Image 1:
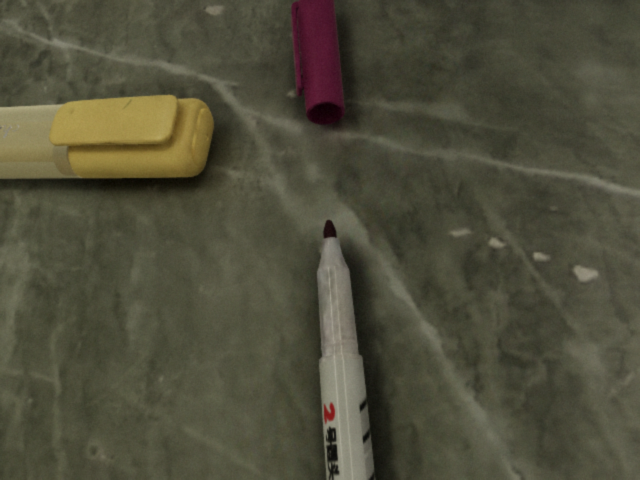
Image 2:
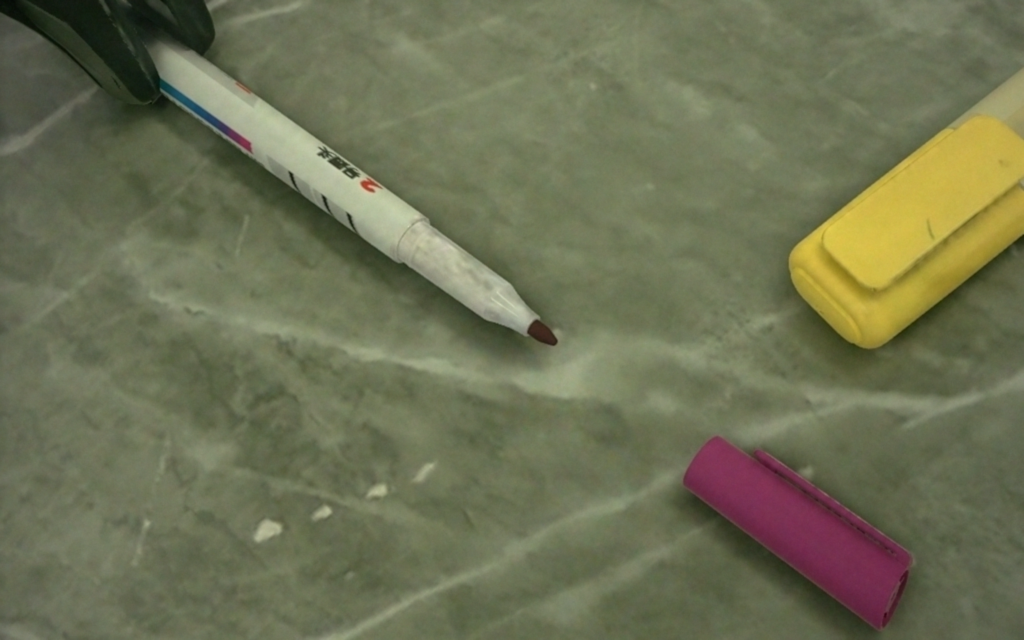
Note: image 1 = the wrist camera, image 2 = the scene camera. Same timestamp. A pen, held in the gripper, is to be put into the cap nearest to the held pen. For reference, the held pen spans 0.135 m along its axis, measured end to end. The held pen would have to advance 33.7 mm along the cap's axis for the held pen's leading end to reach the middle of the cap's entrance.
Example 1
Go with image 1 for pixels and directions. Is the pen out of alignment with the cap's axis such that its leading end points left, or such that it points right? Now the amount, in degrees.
0°
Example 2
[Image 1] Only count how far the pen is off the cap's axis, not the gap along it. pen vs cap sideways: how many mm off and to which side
1.8 mm, left
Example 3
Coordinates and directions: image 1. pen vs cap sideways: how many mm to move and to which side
1.8 mm, right
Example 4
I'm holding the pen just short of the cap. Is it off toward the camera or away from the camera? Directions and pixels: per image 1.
It's off toward the camera.
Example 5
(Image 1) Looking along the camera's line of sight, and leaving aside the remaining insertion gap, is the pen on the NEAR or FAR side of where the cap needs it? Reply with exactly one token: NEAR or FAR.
NEAR
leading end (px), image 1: [328, 220]
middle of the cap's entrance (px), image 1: [325, 113]
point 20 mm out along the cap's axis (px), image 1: [331, 175]
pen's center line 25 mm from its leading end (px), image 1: [336, 315]
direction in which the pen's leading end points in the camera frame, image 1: [-0.07, -0.91, 0.40]
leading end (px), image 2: [556, 343]
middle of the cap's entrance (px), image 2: [701, 460]
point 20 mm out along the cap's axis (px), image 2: [611, 396]
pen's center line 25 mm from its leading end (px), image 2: [452, 269]
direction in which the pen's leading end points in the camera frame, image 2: [0.76, 0.54, -0.37]
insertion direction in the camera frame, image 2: [0.76, 0.54, -0.36]
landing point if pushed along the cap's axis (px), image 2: [706, 450]
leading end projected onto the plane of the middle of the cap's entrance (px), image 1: [318, 110]
